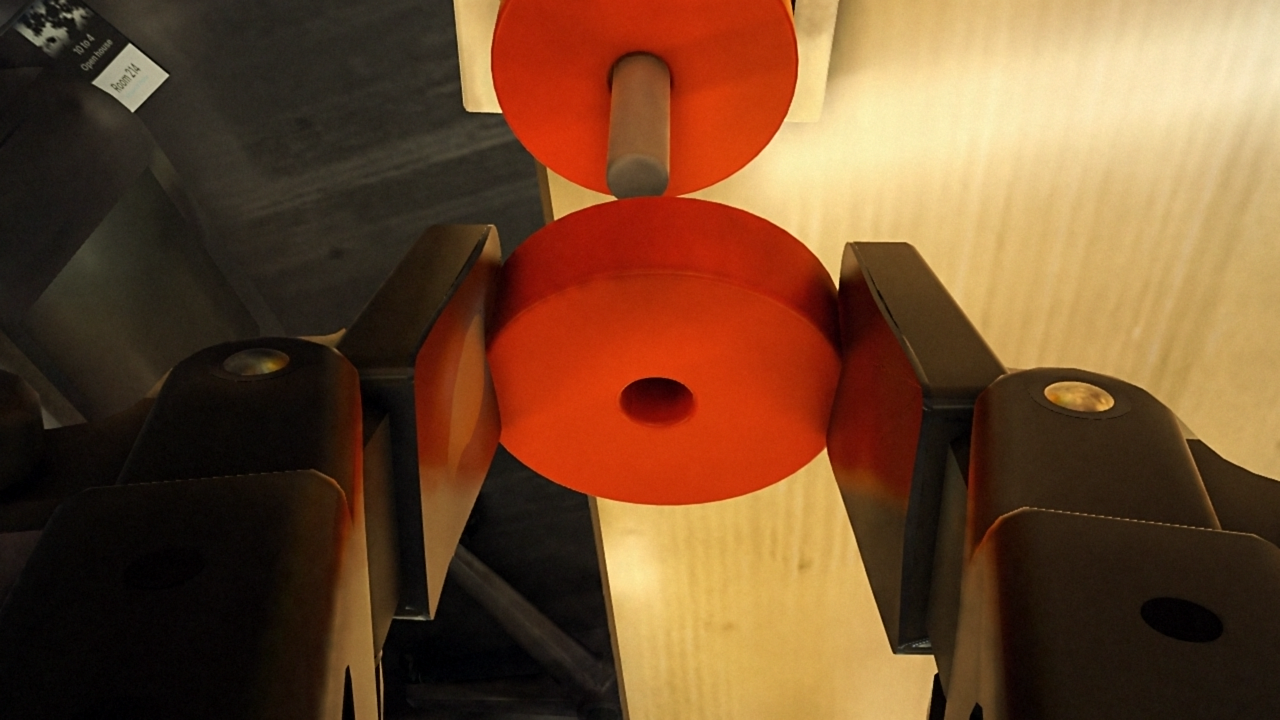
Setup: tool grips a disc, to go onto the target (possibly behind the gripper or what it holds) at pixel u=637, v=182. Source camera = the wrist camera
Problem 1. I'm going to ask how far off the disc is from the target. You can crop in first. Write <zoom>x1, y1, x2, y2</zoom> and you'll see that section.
<zoom>360, 70, 940, 650</zoom>
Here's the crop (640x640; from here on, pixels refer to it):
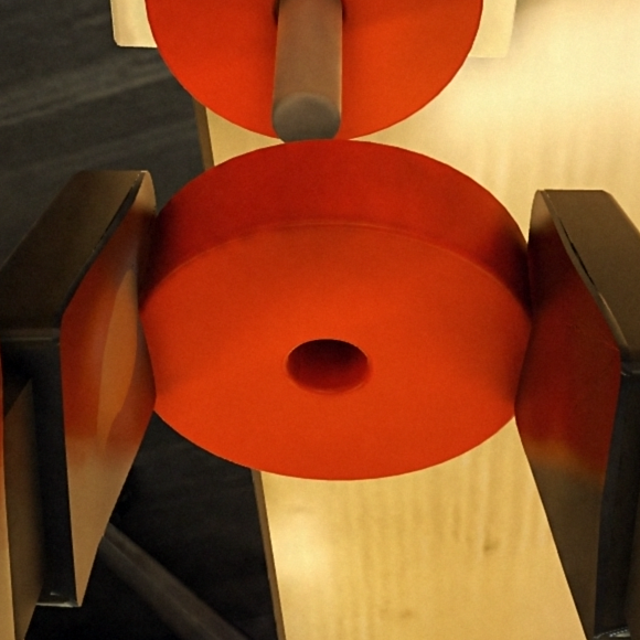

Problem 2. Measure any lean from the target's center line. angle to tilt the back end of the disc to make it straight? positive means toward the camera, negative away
+5.5°

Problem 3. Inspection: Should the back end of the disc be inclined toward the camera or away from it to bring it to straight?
The back end should be inclined 5.5° toward the camera.

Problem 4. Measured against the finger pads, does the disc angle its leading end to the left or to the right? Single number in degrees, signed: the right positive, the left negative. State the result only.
0.0

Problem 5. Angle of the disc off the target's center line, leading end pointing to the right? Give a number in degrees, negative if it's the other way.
0.9

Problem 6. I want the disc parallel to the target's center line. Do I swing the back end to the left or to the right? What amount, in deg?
Right, 0.9 deg

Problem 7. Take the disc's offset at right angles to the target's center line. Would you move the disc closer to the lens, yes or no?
Yes

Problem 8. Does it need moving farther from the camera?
No.
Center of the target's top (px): x=306, y=123
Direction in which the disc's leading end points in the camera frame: [0.04, -0.76, 0.65]
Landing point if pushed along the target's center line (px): x=336, y=194
